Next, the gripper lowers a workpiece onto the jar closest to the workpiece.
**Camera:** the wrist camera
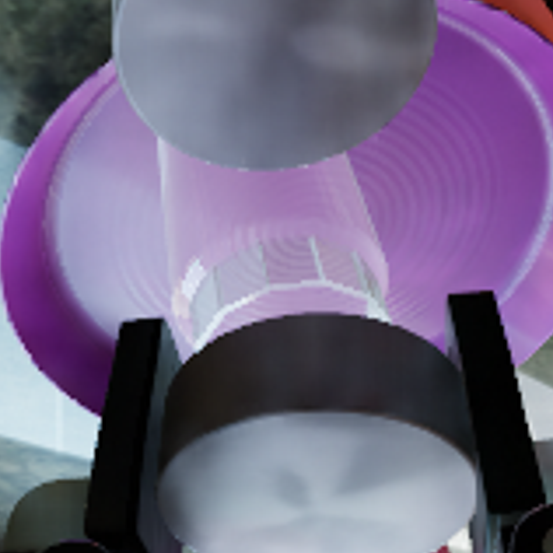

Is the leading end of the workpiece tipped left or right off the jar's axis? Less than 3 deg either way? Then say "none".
Right
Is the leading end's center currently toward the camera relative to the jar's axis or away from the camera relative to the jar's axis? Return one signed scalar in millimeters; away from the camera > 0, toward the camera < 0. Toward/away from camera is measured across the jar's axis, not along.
-20.6
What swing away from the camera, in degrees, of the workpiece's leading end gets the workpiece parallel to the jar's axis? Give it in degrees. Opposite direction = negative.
-4
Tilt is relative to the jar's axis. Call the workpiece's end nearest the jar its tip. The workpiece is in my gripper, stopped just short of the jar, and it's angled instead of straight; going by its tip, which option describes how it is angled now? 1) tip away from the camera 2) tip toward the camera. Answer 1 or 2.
1
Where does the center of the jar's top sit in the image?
(293, 351)
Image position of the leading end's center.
(316, 419)
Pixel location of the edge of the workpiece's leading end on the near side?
(294, 312)
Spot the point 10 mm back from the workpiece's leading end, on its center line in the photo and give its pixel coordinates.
(318, 478)
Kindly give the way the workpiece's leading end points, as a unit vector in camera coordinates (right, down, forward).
[0.01, -0.76, 0.64]
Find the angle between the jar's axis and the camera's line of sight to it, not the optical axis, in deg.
51
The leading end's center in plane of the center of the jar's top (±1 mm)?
No
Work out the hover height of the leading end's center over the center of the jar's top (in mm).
29.4
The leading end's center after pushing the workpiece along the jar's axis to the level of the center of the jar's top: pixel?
(282, 272)
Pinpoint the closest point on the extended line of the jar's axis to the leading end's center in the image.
(324, 489)
